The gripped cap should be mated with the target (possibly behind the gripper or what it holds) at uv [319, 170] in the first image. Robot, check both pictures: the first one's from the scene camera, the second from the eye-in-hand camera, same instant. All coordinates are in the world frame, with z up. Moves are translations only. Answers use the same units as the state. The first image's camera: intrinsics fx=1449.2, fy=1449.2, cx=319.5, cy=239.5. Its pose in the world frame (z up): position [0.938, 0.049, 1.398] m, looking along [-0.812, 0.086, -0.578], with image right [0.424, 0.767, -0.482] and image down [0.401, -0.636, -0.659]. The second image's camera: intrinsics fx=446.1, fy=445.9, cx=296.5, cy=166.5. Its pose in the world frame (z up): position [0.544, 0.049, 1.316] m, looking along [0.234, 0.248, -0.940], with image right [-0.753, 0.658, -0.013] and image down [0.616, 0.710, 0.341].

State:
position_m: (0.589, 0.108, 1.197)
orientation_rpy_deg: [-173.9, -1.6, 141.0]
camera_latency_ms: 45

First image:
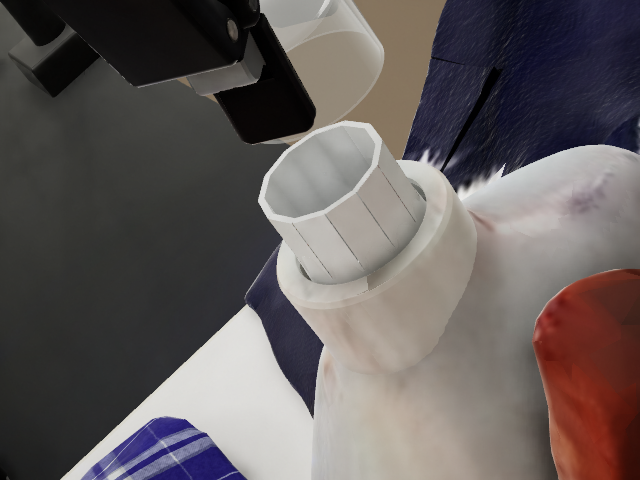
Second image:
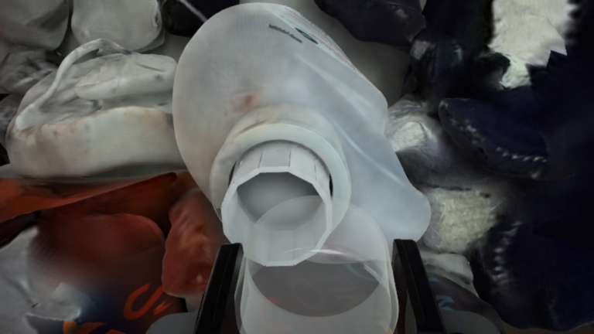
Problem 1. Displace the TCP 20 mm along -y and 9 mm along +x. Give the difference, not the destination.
(0.009, -0.020, 0.000)
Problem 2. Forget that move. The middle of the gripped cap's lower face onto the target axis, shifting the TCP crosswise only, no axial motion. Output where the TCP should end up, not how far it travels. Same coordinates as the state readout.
(0.596, 0.095, 1.197)
